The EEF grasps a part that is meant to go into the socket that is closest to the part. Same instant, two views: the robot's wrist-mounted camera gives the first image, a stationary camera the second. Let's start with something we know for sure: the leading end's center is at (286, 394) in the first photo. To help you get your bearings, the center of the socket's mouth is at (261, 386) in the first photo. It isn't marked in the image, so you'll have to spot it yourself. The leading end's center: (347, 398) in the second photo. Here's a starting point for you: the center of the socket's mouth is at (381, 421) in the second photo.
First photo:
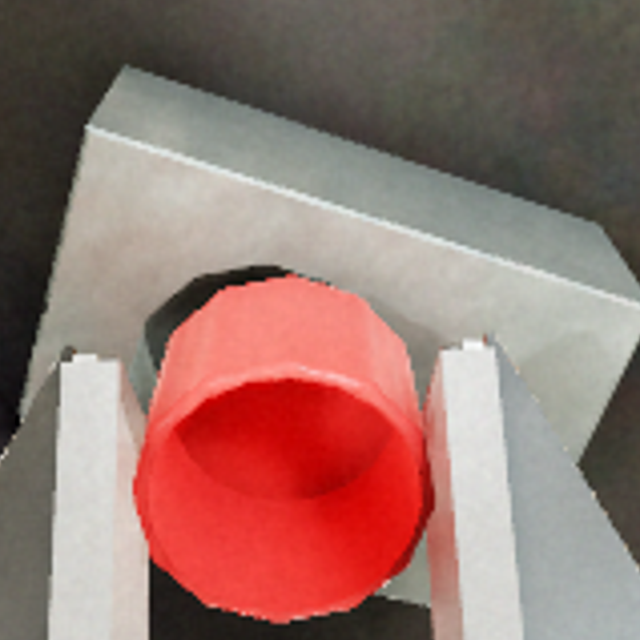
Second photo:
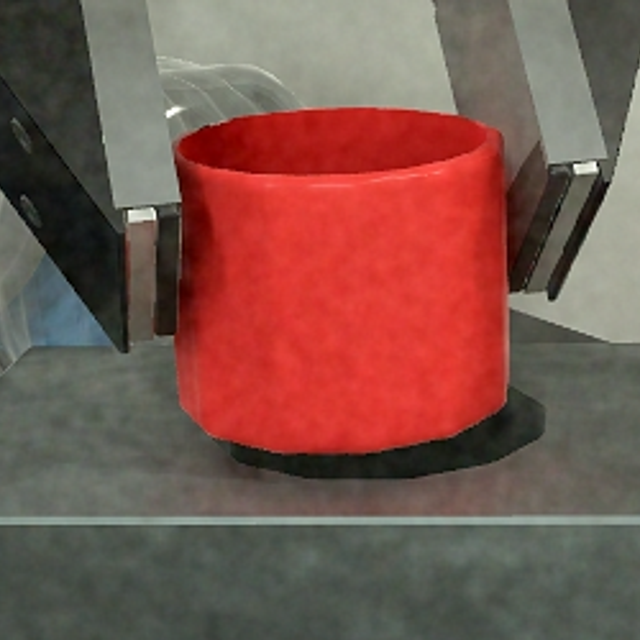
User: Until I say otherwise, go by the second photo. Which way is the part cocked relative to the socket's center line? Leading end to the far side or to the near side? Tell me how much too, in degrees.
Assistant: far side, 3 degrees

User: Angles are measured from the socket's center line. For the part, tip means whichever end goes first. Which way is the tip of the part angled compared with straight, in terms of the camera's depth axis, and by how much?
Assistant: Away from the camera, 3°
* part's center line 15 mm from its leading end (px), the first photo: (286, 445)
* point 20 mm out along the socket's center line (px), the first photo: (256, 460)
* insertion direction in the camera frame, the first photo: [-0.07, -0.48, 0.87]
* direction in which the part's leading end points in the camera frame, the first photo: [-0.08, -0.43, 0.90]
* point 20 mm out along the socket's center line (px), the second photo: (372, 244)
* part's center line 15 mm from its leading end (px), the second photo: (339, 266)
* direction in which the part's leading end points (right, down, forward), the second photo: [0.02, 0.92, 0.39]
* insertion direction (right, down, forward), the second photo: [0.02, 0.94, 0.34]
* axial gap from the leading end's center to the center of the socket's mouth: 3.2 mm
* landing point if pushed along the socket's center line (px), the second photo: (349, 426)
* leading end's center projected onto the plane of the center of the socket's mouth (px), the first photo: (287, 384)
